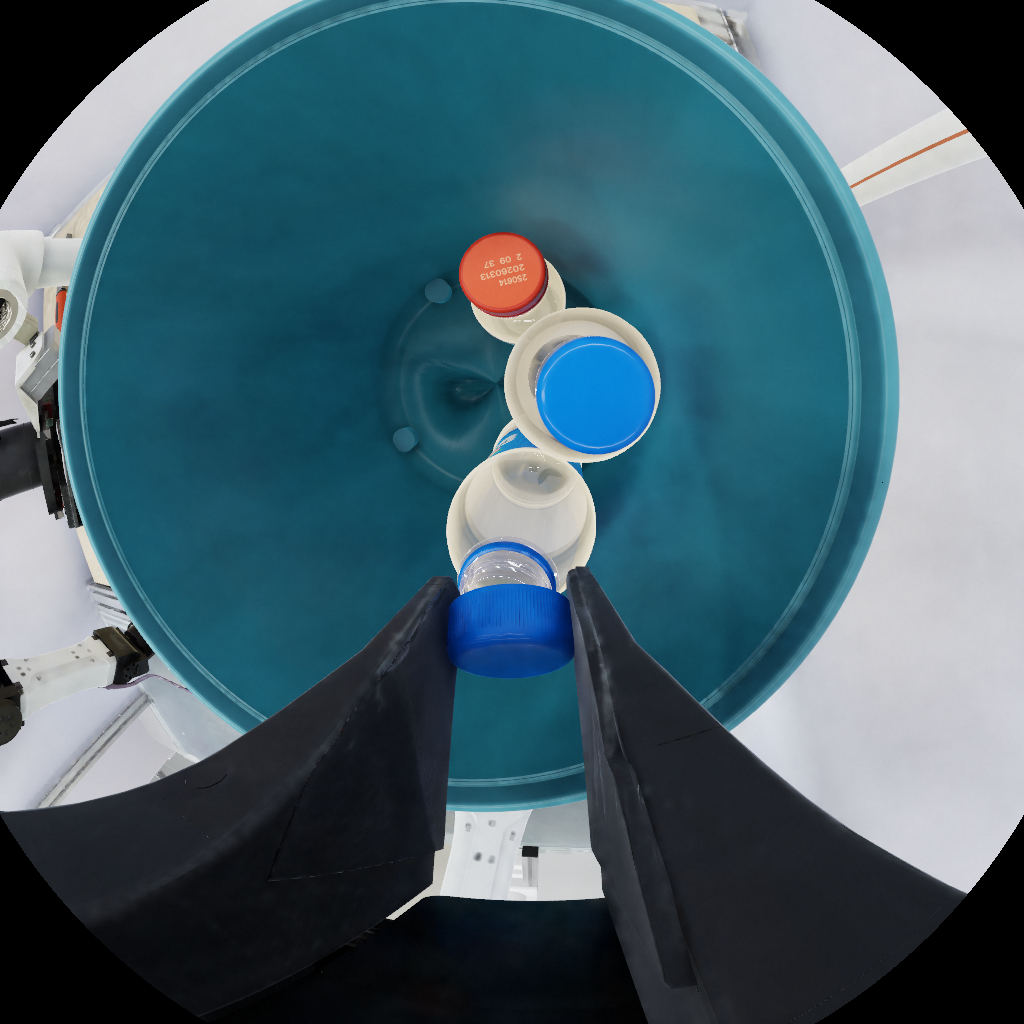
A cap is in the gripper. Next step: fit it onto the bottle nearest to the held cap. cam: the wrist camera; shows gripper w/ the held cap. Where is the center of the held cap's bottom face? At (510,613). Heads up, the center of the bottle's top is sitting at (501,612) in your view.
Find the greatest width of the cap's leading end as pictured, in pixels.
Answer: 124
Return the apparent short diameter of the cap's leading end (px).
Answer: 54
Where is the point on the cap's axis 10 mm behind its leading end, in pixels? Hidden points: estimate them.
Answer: (511,651)
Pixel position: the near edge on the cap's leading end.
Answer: (525,583)
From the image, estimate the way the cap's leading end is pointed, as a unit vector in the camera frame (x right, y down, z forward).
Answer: [-0.02, -0.77, 0.64]
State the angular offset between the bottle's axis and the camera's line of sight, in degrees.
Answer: 35
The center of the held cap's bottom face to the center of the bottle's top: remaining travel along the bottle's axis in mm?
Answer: 11.4 mm
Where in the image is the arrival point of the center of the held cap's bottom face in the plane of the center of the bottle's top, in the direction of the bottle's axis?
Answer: (515,590)
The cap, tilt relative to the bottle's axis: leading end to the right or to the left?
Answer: left
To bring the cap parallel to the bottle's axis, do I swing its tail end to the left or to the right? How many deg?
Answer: 12° left
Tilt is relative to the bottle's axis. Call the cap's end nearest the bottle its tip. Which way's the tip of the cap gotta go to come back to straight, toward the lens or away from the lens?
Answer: Away
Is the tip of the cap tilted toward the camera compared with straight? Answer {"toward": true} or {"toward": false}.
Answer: {"toward": true}
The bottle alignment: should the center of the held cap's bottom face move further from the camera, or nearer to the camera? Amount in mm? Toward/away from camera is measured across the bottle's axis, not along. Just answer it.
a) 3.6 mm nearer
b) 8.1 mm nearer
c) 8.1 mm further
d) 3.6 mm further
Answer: c
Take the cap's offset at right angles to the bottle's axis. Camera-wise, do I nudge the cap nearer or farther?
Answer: farther
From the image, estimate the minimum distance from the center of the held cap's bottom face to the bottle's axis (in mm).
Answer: 8.5
